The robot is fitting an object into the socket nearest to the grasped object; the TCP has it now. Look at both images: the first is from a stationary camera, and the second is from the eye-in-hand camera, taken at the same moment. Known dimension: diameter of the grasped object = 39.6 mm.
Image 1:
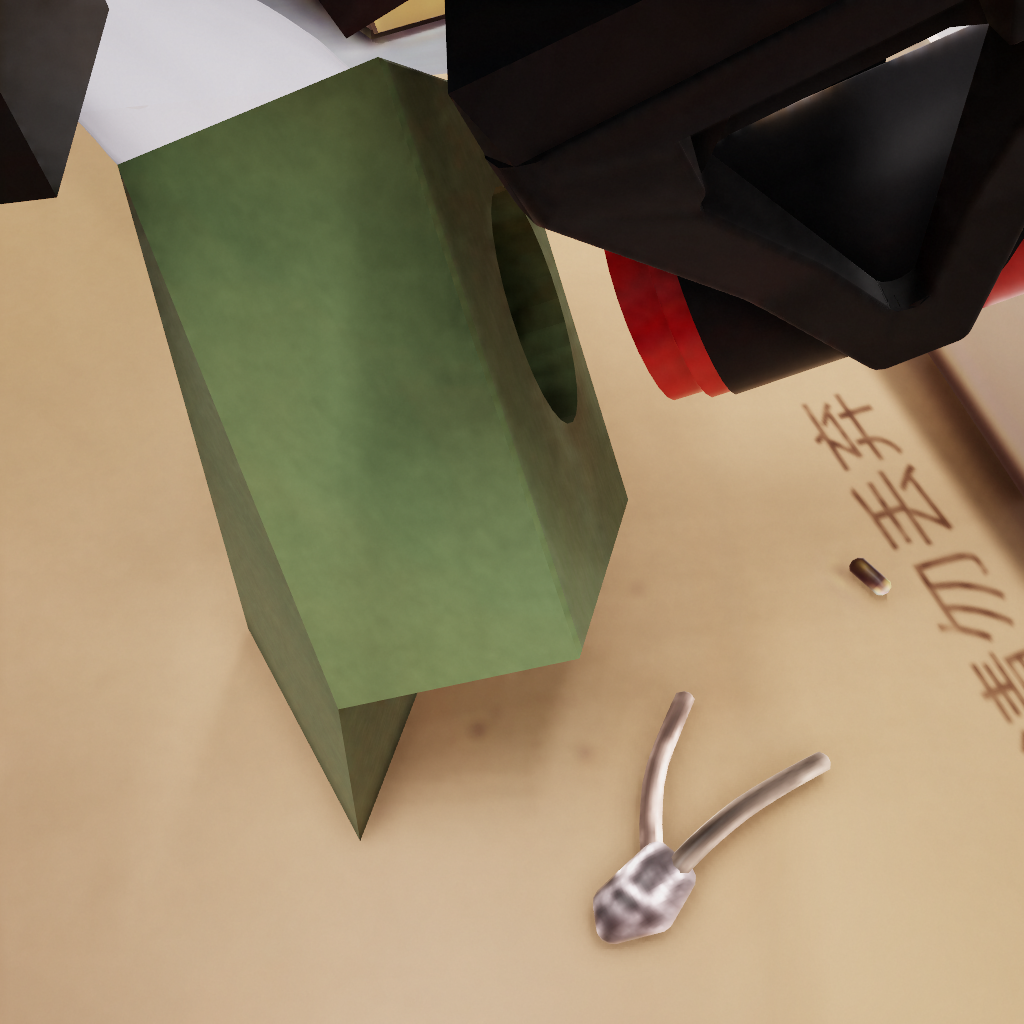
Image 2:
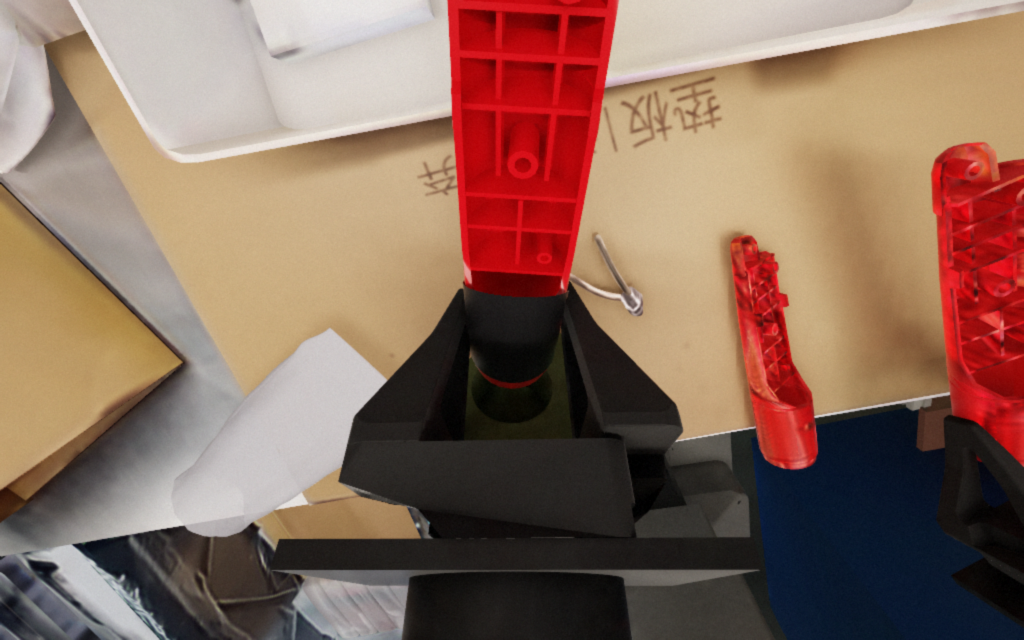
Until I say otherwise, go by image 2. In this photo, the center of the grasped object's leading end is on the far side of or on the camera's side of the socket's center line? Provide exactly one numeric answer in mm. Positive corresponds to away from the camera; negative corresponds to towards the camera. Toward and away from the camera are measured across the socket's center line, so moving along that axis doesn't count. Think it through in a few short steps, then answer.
Image 2: leading end at [511, 355], socket at [512, 386]
Image 1: leading end at [643, 301], socket at [537, 306]
Let g be the gap along the axis, d the offset away from image 2's camera, and s the offset to the right in image 2
s ≈ -0.3 mm
In image 2 it looks 14.5 mm out along the axis: 0.55 g + 0.83 d = 14.5
In image 1 it looks 17.1 mm out along the axis: 0.98 g + 0.14 d - 0.15 s = 17.1
Solving: g = 16.5 mm, d = 6.6 mm
Final answer: +6.6
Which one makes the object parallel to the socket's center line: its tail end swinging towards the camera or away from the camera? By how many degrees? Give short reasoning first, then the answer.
Leading end at [511, 355]
50 mm back along its center line: [515, 287]
If it were straight, that would be at [512, 276]
The difference has a component of 9.9 px towards the camera
At about 1.73 px/mm, that's 9.9 / 1.73 = 5.7 mm
Its tail end leans asin(5.7 / 50) = 7° that way, so its leading end points away from the camera
Final answer: Away, 7°
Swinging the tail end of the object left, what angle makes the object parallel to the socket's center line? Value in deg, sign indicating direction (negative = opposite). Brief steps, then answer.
Leading end at [511, 355]
50 mm back along its center line: [515, 287]
If it were straight, that would be at [512, 276]
The difference has a component of 3.1 px right
At about 2.6 px/mm, that's 3.1 / 2.6 = 1.2 mm
Its tail end leans asin(1.2 / 50) = 1° that way, so its leading end points left
Final answer: +1
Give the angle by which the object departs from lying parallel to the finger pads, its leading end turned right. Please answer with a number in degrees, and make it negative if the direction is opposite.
-4
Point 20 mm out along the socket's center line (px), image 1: [653, 269]
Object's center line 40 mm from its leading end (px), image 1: [886, 207]
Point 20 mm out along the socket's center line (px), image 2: [512, 362]
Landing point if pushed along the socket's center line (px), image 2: [511, 375]
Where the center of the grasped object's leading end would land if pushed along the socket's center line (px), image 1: [550, 330]
